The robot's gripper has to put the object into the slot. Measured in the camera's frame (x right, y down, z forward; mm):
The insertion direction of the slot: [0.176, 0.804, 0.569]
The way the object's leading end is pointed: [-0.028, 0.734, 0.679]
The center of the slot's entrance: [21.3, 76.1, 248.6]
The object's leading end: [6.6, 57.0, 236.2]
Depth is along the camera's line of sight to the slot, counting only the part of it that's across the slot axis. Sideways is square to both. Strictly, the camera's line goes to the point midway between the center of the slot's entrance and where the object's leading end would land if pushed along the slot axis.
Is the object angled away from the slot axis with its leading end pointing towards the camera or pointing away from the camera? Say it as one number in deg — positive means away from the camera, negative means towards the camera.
+9.1

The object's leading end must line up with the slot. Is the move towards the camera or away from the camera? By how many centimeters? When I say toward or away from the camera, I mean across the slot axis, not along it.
0.22 cm towards

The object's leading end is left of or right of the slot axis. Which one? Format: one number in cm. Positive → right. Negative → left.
-1.02

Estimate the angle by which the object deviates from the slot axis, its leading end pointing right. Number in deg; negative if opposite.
-10.6
